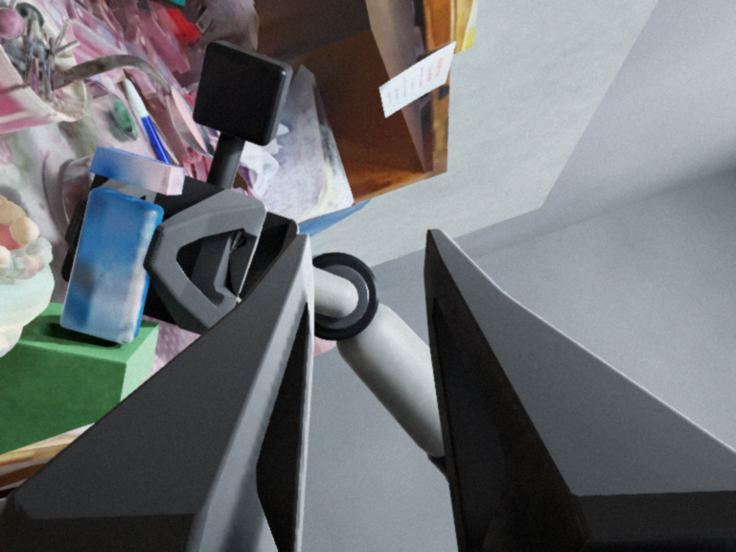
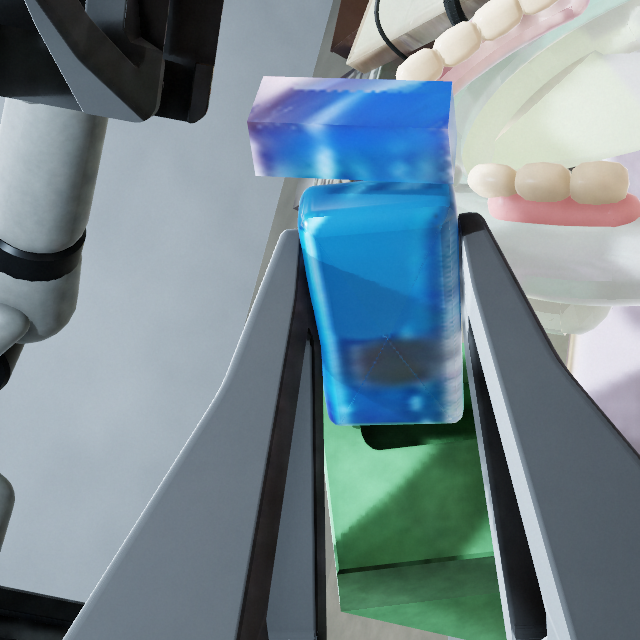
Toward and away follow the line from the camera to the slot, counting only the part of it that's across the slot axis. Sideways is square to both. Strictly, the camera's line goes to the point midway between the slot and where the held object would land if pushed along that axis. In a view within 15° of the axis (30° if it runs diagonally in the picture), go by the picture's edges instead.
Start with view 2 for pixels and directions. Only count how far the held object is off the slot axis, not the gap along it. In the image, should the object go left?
No
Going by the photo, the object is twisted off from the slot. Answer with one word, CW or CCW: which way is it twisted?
CW
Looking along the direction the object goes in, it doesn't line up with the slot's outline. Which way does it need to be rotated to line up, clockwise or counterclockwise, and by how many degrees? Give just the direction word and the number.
counterclockwise 8
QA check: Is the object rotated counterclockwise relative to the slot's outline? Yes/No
No
